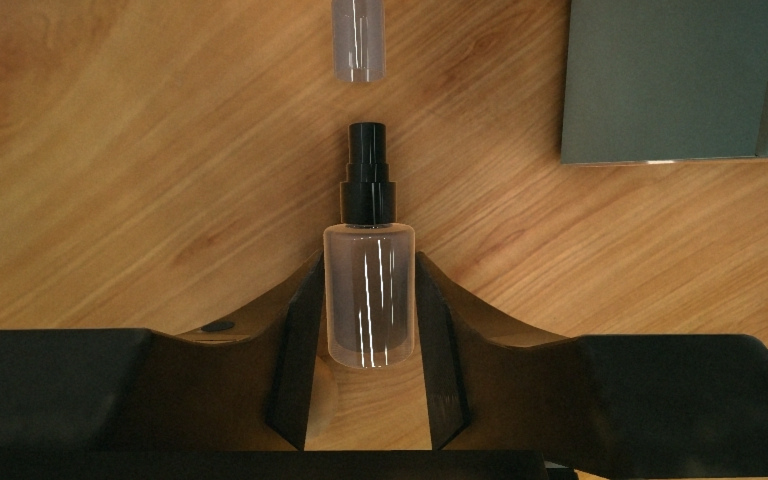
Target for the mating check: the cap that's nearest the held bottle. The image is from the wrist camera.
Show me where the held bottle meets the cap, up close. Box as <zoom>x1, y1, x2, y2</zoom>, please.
<zoom>250, 30, 470, 250</zoom>
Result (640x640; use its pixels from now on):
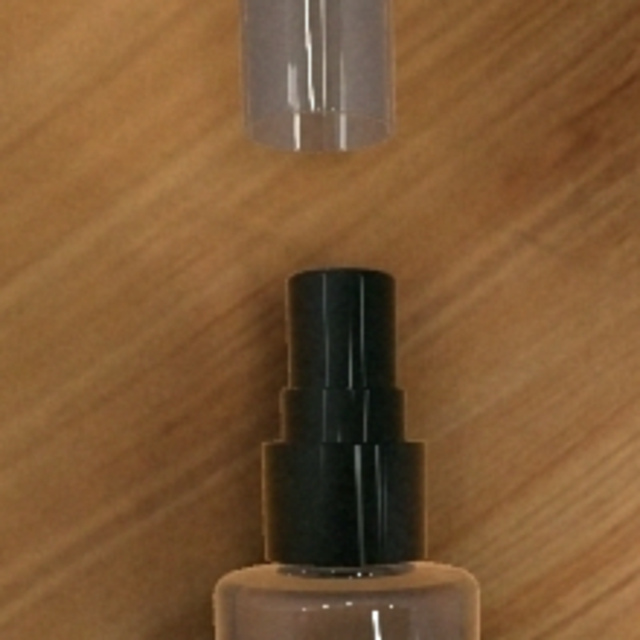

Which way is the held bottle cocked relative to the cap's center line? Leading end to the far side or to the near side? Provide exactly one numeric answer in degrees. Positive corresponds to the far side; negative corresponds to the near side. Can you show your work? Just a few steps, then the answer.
If it were straight, the held bottle would be seen about 83° from end-on
It's seen about 81° from end-on
Its tail end leans 83 - 81 = 2° to the near side, so its leading end points to the far side
=> +2

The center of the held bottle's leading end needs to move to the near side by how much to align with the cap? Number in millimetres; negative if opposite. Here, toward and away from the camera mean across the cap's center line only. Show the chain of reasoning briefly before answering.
Leading end at (341, 275), cap at (319, 133)
Gap along the axis ≈ 16.9 mm
Pushed straight in, it lands at (337, 138)
Its miss has a component of 5.5 px to the far side
Scale that way ≈ 2.13 px/mm
Offset = 5.5 / 2.13 = 2.6 mm
=> +2.6
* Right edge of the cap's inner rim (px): (389, 132)
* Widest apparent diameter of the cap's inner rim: 140 px
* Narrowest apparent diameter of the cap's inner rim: 38 px
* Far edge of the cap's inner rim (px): (320, 151)
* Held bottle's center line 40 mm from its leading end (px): (346, 574)
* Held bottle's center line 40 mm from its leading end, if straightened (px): (349, 573)
